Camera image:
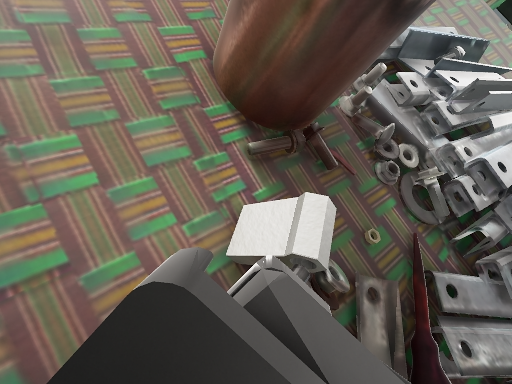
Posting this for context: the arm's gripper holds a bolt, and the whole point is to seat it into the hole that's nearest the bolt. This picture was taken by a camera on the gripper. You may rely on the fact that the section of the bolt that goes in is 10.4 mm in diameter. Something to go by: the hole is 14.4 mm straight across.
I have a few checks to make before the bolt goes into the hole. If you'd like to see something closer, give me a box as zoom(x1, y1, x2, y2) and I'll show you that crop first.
zoom(250, 220, 350, 320)
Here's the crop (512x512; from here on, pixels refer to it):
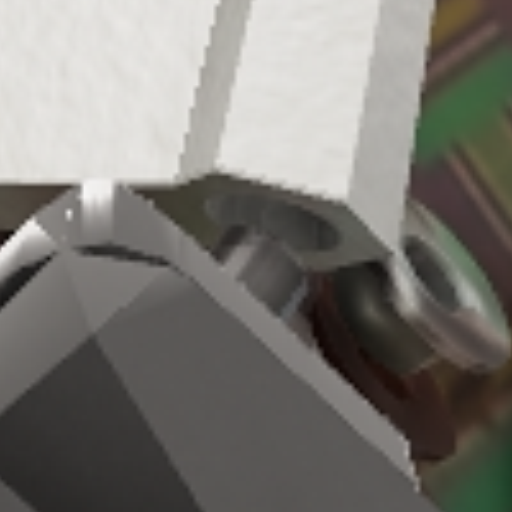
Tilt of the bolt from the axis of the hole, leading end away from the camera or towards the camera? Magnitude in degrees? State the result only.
2.6° away
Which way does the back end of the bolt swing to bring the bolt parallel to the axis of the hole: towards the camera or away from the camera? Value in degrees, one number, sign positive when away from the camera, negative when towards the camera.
2.6
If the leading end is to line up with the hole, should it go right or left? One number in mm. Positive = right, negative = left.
-0.5
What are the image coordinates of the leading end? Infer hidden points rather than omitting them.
(271, 250)
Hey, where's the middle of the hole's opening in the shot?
(271, 223)
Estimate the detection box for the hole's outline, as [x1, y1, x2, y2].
[203, 194, 341, 252]
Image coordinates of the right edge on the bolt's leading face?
(315, 280)
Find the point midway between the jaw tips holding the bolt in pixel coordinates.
(145, 393)
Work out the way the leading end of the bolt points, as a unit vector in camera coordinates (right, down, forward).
[0.61, -0.66, 0.43]
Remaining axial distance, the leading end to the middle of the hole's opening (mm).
2.2 mm
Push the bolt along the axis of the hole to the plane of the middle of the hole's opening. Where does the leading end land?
(275, 230)
